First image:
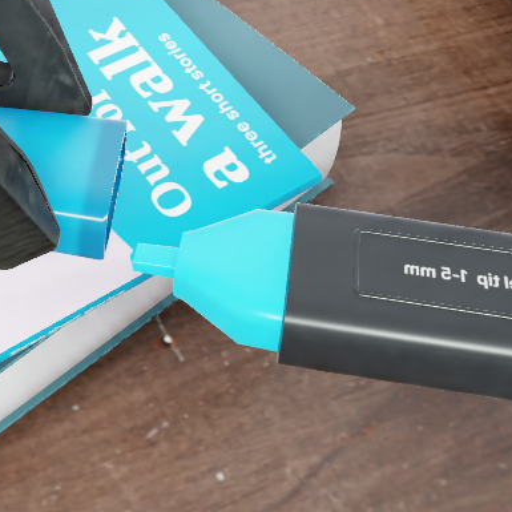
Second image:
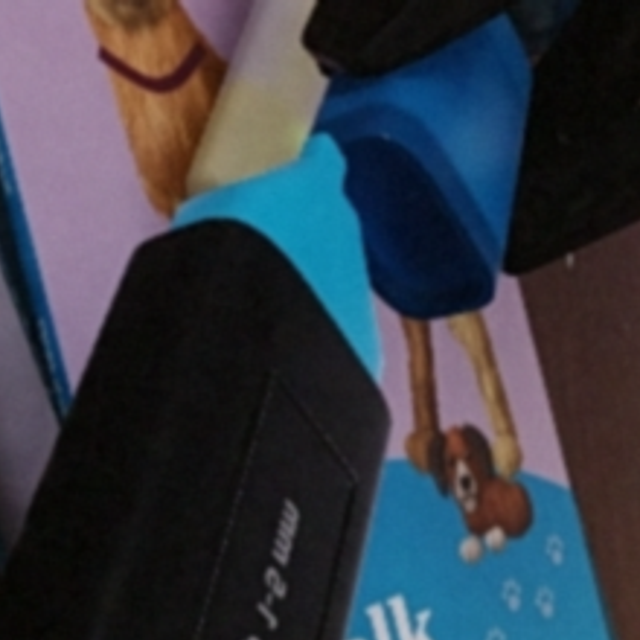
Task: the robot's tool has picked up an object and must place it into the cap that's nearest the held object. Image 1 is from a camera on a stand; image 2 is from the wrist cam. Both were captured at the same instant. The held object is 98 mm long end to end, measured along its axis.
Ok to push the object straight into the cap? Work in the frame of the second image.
Not yet. Tilt the object's rear end 6° away from the viewer, pivoting on its leading end. Move the object 9.1 mm to the right and 14.1 mm away from the viewer. Then guide it straight in.
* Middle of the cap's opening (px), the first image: (115, 188)
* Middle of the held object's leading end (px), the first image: (129, 255)
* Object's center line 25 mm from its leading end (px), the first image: (284, 279)
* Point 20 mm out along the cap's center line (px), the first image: (228, 204)
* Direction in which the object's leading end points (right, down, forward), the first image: [-0.98, -0.13, 0.13]
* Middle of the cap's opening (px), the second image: (399, 236)
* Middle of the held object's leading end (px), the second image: (327, 147)
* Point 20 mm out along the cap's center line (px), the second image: (357, 391)
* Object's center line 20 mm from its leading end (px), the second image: (280, 302)
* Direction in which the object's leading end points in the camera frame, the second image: [0.29, -0.81, 0.51]
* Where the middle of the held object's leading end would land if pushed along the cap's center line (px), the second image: (338, 112)
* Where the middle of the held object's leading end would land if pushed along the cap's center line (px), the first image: (101, 251)
